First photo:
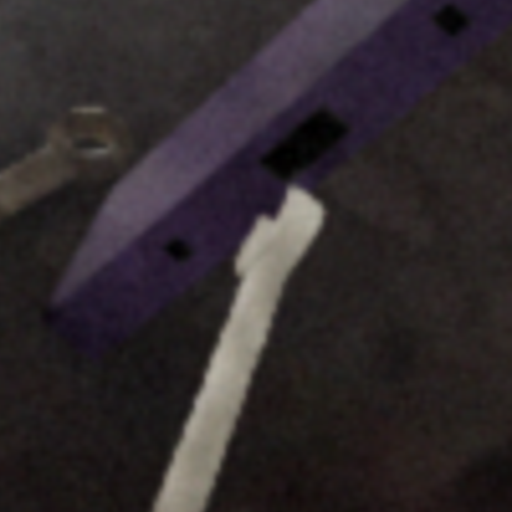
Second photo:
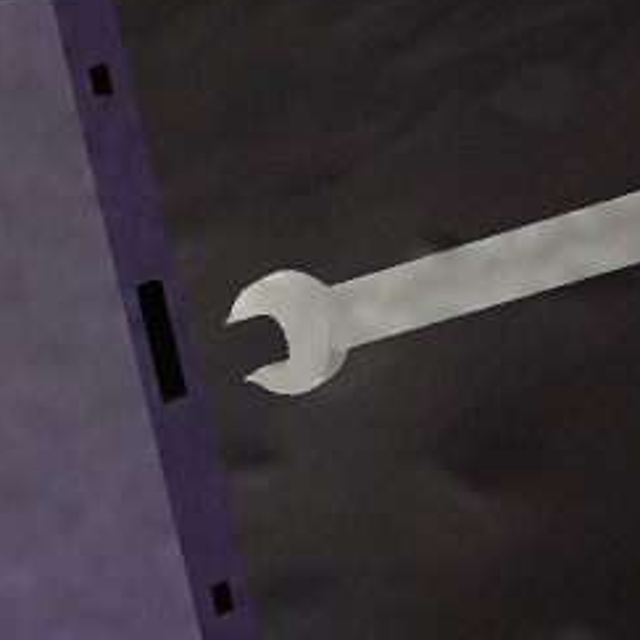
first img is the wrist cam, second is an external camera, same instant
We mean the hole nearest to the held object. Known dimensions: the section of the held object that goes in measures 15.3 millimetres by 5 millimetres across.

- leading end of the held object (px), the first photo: [289, 209]
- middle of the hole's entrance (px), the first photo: [304, 145]
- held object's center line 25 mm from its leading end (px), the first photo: [252, 312]
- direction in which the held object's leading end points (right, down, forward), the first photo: [0.25, -0.38, 0.89]
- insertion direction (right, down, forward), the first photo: [0.31, -0.47, 0.83]
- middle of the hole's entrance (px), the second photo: [162, 341]
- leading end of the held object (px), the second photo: [243, 346]
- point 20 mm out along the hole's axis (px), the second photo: [286, 323]
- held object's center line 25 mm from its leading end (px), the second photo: [395, 300]
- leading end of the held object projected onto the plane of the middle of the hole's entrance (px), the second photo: [179, 355]
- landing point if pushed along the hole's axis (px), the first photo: [308, 165]

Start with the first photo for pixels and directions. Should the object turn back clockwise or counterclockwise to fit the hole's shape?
clockwise

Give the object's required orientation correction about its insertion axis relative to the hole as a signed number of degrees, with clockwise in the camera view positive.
4°

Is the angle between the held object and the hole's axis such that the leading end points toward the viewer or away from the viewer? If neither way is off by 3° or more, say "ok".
away

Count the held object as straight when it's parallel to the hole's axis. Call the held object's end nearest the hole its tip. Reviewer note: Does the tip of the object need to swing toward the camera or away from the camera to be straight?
The tip needs to swing 7° toward the camera.

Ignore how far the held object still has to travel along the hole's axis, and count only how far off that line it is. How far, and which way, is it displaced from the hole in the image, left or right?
2 mm right

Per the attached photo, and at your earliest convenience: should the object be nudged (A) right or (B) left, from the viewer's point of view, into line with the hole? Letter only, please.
B

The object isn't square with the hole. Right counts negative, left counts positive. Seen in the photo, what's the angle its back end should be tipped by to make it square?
2°

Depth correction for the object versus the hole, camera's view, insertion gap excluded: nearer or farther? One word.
nearer

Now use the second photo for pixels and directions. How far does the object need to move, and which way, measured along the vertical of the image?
2 mm toward the top

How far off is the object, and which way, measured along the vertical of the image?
2 mm toward the bottom
